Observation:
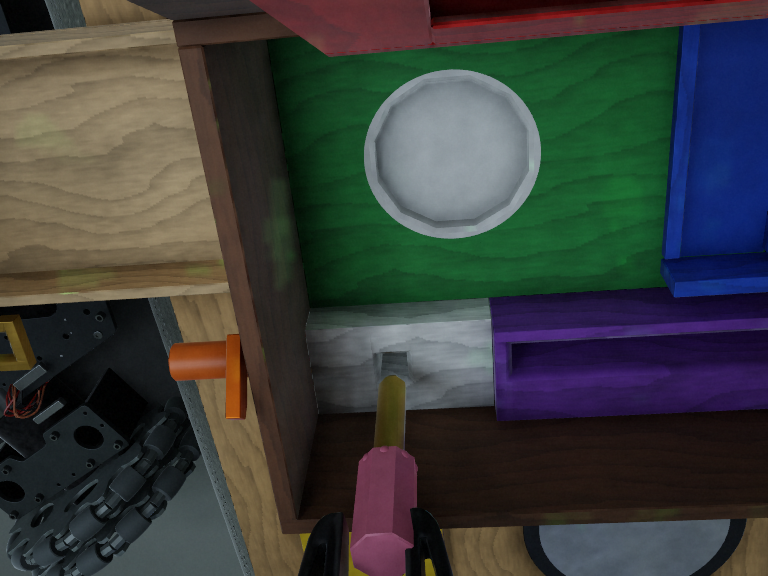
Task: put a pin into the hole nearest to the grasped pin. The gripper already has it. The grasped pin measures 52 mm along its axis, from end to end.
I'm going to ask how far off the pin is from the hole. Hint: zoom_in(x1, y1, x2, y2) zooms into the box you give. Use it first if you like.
zoom_in(310, 310, 470, 470)
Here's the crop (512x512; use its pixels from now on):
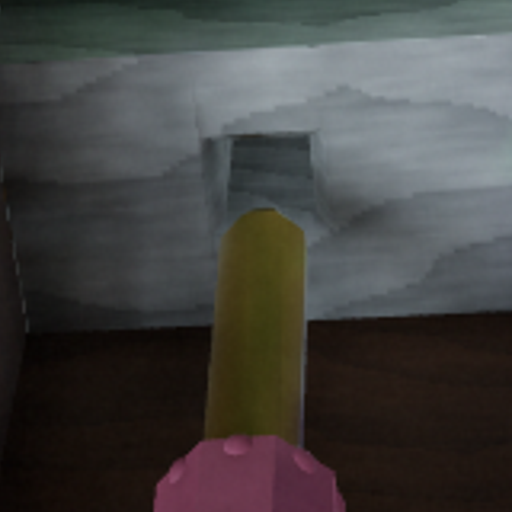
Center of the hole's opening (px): (266, 185)
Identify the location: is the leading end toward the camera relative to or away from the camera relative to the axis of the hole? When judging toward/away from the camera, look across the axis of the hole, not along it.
Toward
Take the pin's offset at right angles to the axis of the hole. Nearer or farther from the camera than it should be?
nearer
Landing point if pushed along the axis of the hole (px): (269, 159)
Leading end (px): (265, 223)
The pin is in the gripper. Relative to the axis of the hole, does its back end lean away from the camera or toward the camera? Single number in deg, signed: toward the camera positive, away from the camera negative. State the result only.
-1
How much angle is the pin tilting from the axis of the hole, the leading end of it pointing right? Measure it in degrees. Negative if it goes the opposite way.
0
